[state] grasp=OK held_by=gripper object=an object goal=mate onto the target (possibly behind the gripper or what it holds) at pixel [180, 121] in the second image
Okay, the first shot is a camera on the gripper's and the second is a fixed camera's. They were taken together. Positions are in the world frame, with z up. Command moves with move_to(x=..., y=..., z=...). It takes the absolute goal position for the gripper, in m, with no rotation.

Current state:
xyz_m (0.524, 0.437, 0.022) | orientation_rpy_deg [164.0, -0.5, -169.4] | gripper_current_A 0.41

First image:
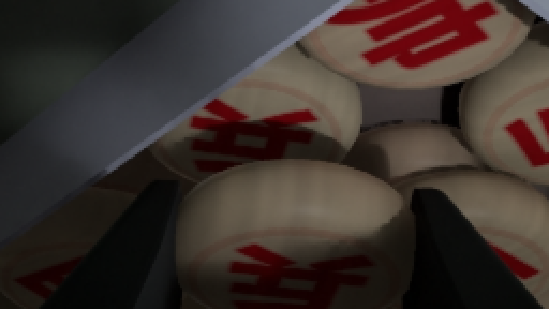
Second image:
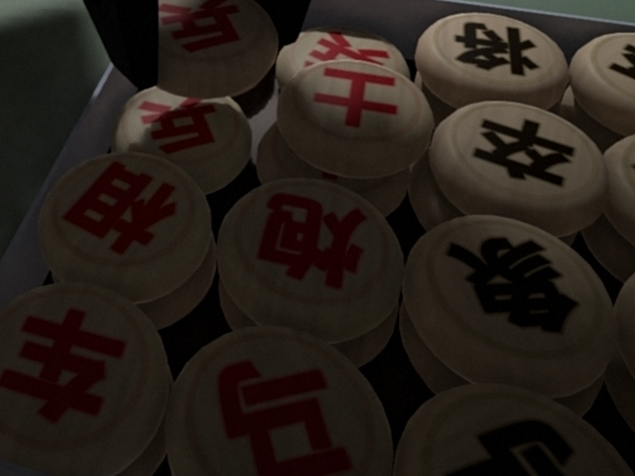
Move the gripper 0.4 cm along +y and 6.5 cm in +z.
move_to(x=0.524, y=0.441, z=0.087)
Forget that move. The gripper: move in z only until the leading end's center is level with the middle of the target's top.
move_to(x=0.524, y=0.437, z=0.011)
